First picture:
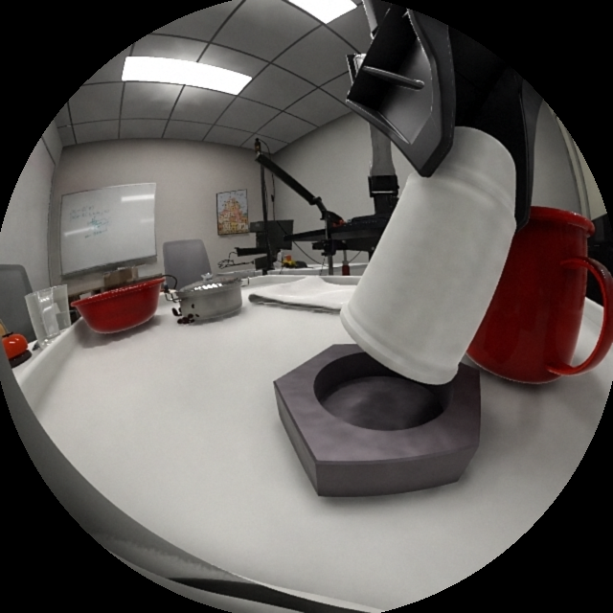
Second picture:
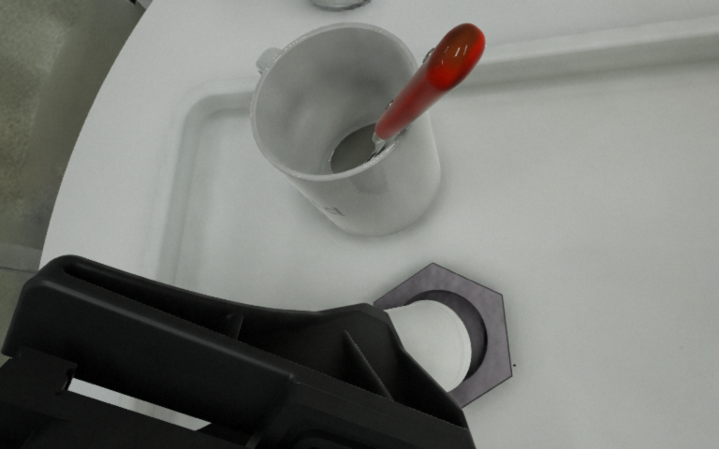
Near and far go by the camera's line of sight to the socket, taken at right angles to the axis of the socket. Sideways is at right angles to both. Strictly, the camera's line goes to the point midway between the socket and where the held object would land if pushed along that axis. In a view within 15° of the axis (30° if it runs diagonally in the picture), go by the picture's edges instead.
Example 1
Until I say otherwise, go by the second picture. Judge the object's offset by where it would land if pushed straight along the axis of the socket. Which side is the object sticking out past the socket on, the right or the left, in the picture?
left

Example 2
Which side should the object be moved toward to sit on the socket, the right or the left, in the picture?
right

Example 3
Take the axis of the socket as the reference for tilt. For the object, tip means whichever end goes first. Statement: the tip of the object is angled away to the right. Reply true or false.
true

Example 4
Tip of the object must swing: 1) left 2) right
1

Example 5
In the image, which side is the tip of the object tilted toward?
Right

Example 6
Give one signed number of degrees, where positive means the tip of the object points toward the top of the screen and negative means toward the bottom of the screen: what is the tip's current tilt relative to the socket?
6

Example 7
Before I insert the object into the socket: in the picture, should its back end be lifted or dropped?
Lifted

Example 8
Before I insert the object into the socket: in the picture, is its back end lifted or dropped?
Dropped

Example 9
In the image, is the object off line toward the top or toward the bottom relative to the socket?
Toward the bottom

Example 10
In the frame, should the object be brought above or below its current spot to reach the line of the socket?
Above
